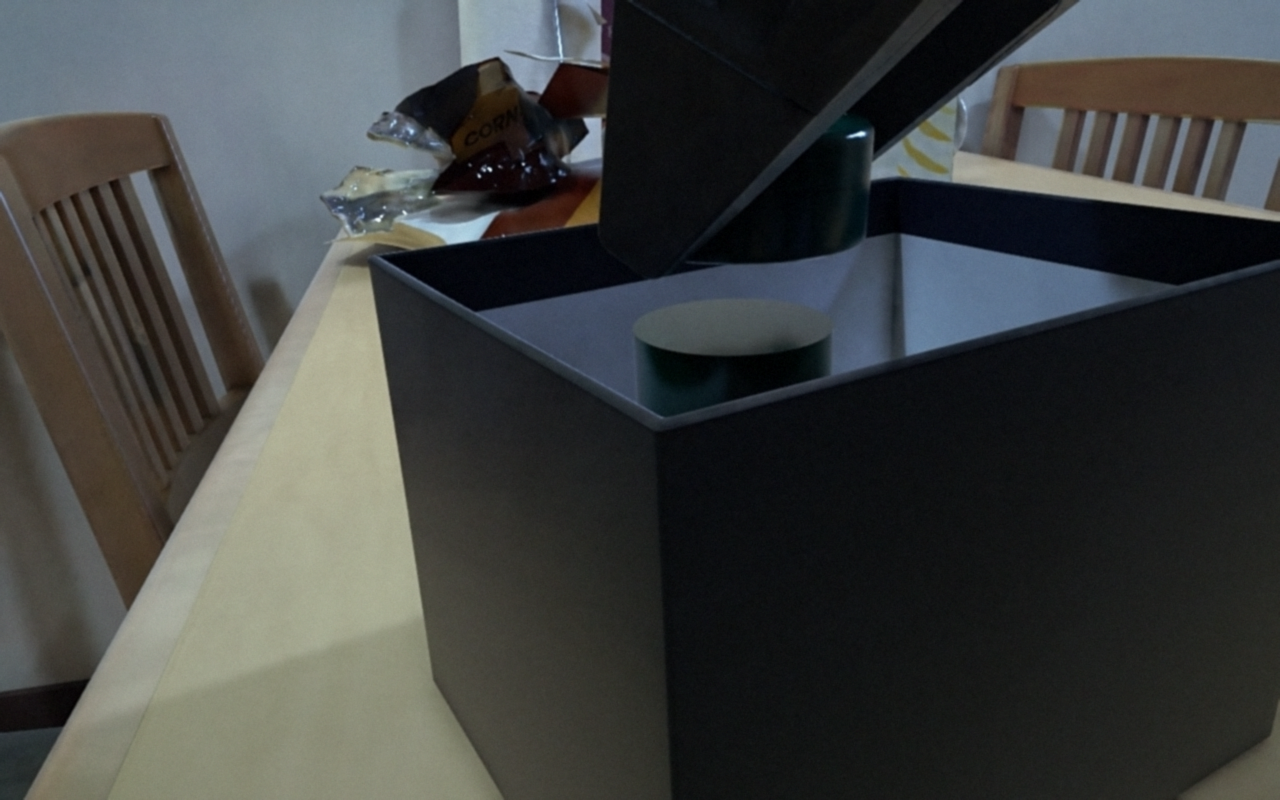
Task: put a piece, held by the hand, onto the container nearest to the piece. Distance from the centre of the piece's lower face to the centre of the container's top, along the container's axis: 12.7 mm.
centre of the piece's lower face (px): (734, 238)
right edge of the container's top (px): (834, 322)
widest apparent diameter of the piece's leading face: 259 px
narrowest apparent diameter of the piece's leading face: 49 px
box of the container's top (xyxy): [632, 298, 833, 355]
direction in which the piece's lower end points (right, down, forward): [0.02, 0.94, 0.35]
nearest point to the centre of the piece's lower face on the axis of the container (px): (731, 242)
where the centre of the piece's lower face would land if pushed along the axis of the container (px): (734, 317)
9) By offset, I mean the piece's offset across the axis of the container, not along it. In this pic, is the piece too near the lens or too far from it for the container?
Too far
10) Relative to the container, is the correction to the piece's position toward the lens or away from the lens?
Toward the lens
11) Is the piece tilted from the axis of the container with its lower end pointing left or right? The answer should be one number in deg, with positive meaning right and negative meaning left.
-1
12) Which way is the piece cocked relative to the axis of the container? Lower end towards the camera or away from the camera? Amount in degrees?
towards, 1°
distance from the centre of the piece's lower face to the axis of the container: 3.7 mm
